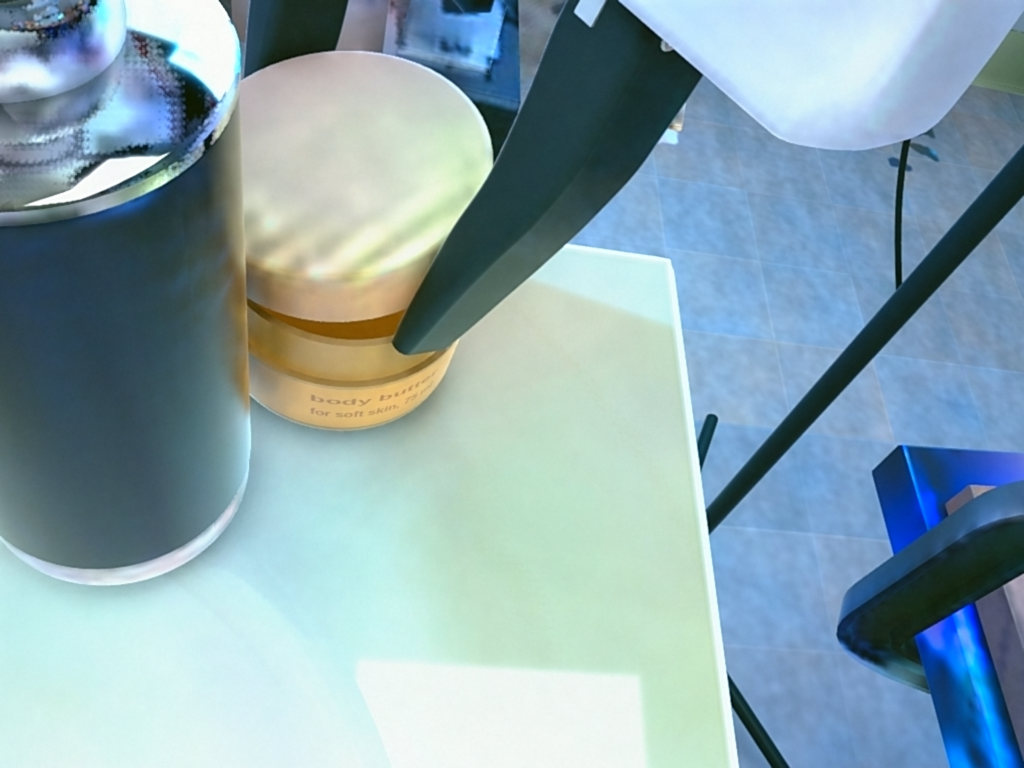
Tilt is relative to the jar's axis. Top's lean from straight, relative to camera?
3° toward the camera.

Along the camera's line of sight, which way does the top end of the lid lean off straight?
Toward the camera

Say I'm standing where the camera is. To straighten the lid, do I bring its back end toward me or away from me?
Away

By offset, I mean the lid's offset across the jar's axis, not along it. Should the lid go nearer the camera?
Yes

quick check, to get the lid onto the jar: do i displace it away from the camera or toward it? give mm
toward the camera, 3 mm

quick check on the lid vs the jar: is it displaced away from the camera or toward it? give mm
away from the camera, 3 mm

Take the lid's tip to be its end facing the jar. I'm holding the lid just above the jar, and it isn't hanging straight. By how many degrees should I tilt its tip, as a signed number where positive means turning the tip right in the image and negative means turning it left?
-11°

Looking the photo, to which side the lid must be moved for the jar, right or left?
Right

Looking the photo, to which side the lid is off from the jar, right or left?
Left
